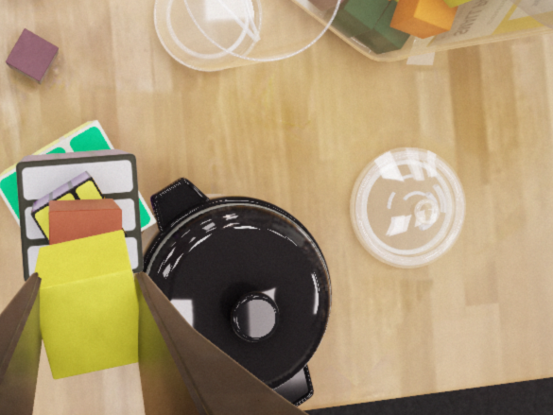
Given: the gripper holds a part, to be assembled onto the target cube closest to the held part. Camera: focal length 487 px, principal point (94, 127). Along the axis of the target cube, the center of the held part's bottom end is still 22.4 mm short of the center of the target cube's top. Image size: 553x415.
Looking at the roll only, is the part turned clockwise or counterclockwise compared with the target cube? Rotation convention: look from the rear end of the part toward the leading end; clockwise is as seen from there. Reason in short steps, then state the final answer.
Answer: Across its leading end, its midline runs from (48, 285) to (131, 267)
Matched to the target cube, that would run from (47, 277) to (132, 275)
So it's rolled about 11° counterclockwise
So: Counterclockwise
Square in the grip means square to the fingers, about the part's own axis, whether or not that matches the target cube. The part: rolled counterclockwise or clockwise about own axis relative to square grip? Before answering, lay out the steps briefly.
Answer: Across its leading end, its midline runs from (48, 285) to (131, 267)
Square in the fingers, that would run from (47, 276) to (132, 276)
So it's rolled about 13° counterclockwise
So: Counterclockwise
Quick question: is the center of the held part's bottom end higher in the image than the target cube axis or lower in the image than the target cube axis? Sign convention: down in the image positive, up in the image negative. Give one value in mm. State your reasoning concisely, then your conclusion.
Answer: Leading end at (90, 276), target cube at (86, 247)
Gap along the axis ≈ 22.4 mm
Pushed straight on, it lands at (85, 256)
Its miss has a component of 9.9 px down in the image
Scale that way ≈ 2.88 px/mm
Offset = 9.9 / 2.88 = 3.4 mm
So: 3.4
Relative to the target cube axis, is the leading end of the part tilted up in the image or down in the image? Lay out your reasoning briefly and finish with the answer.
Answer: Leading end at (90, 276)
20 mm back along its center line: (91, 314)
If it were straight, that would be at (96, 300)
The difference has a component of 14.3 px down in the image
At about 3.83 px/mm, that's 14.3 / 3.83 = 3.7 mm
Its rear end leans asin(3.7 / 20) = 11° that way, so its leading end points up in the image
So: Up
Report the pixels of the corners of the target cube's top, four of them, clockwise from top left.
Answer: (48, 211), (122, 208), (124, 282), (50, 286)
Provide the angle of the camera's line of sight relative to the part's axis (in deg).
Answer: 28
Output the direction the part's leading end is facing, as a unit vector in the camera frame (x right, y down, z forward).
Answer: [-0.02, -0.19, 0.98]
